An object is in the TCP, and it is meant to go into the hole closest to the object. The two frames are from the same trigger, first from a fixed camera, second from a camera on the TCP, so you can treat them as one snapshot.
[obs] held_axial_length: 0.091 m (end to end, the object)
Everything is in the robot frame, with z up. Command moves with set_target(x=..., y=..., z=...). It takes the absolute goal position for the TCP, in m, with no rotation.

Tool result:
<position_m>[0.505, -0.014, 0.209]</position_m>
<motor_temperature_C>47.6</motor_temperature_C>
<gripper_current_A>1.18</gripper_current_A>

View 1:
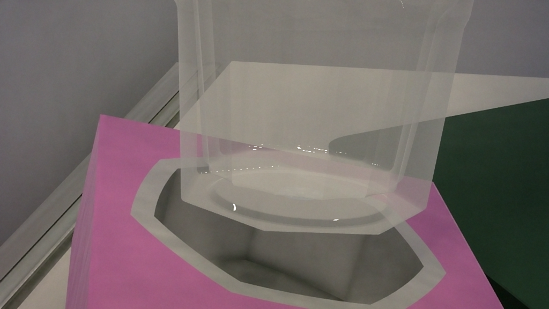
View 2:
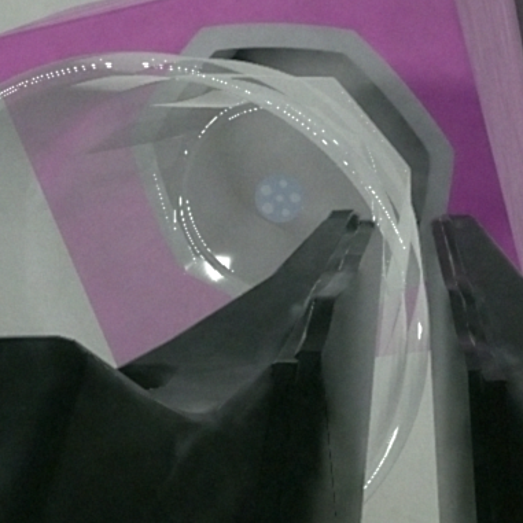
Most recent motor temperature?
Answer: 47.6 C
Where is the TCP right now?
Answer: [0.505, -0.014, 0.209]
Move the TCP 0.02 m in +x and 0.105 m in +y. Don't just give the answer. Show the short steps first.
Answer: Now at [0.505, -0.014, 0.209]
Move by [0.020, 0.105, 0.000]
x: 0.505 + 0.020 = 0.525
y: -0.014 + 0.105 = 0.091
z: 0.209 + 0.000 = 0.209
So: set_target(x=0.525, y=0.091, z=0.209)
